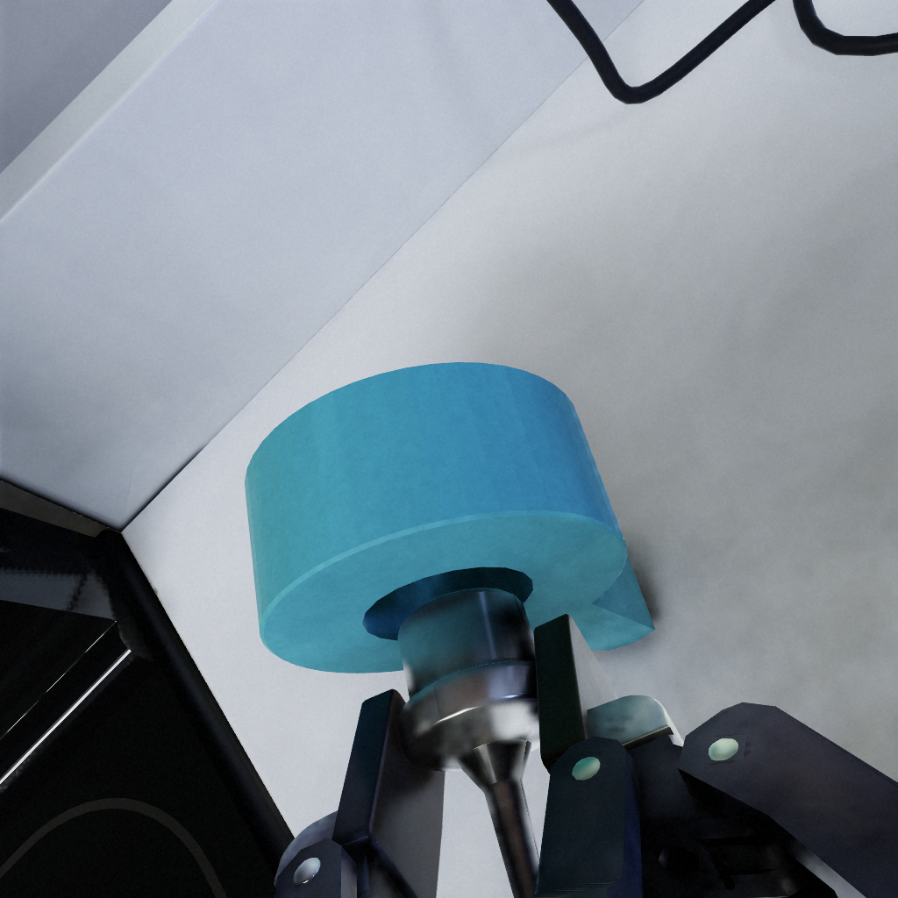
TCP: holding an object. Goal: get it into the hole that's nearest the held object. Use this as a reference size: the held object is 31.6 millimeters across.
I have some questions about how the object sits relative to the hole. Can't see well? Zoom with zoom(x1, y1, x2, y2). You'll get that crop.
zoom(300, 458, 740, 898)
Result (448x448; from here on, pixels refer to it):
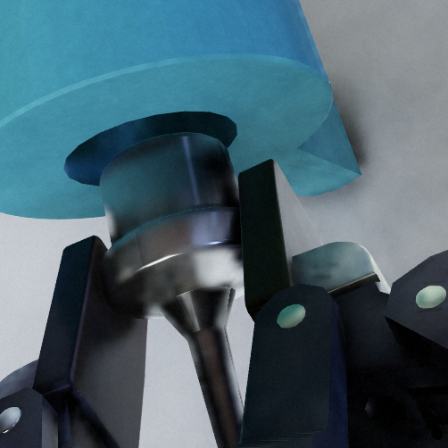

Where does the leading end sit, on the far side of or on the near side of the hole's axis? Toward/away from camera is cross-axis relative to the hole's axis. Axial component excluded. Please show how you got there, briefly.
Leading end at (163, 164), hole at (151, 151)
Gap along the axis ≈ 2.3 mm
Pushed straight in, it lands at (160, 153)
Its miss has a component of 4.5 px to the far side
Scale that way ≈ 1.8 px/mm
Offset = 4.5 / 1.8 = 2.5 mm
=> far side

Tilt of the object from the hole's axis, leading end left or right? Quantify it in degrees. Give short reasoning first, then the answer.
Leading end at (163, 164)
30 mm back along its center line: (202, 317)
If it were straight, that would be at (201, 322)
The difference has a component of 2.1 px right
At about 5.69 px/mm, that's 2.1 / 5.69 = 0.4 mm
Its tail end leans asin(0.4 / 30) = 1° that way, so its leading end points left
=> left, 1°

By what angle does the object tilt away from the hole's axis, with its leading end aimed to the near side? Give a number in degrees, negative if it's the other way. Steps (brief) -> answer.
If it were straight, the object would be seen about 70° from end-on
It's seen about 63° from end-on
Its tail end leans 70 - 63 = 7° to the near side, so its leading end points to the far side
=> -7

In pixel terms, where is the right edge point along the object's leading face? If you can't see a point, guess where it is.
(227, 148)

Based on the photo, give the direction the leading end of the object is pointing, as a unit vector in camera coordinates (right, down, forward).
[-0.22, -0.75, 0.62]
